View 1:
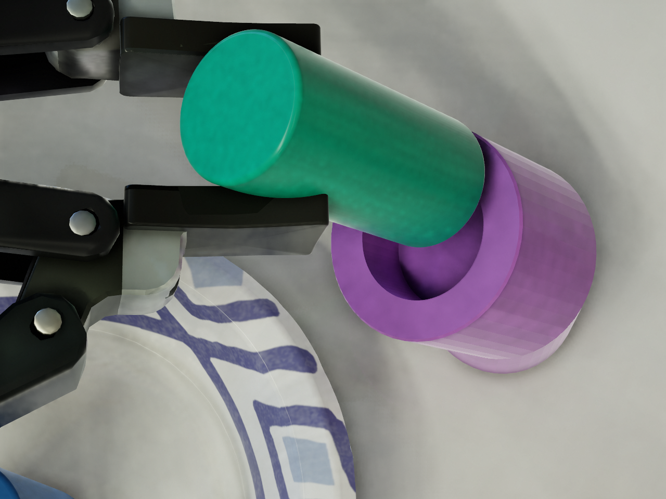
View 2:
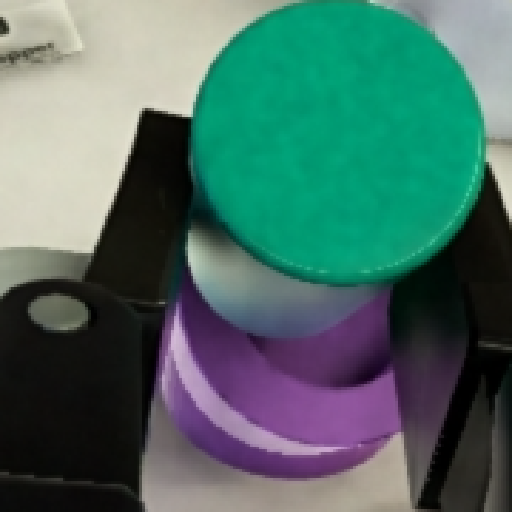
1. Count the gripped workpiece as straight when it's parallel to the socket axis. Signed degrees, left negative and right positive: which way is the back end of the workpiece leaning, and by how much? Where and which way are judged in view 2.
-2°
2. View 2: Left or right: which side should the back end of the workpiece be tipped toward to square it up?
Right
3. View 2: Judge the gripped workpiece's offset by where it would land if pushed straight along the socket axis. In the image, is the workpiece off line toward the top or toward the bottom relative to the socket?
Toward the top
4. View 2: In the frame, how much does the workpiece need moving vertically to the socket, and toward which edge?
6.1 mm, toward the bottom edge
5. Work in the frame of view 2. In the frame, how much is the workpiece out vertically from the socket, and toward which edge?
6.1 mm, toward the top edge
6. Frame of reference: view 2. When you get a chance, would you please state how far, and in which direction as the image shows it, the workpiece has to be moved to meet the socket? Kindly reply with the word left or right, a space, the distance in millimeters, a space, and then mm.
right 8.2 mm
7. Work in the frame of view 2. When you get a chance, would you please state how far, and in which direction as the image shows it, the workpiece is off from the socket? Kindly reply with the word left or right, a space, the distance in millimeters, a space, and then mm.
left 8.2 mm
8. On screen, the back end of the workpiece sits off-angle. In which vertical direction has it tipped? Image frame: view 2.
Down
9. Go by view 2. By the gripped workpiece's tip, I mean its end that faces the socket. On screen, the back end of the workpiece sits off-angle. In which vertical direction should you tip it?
Up
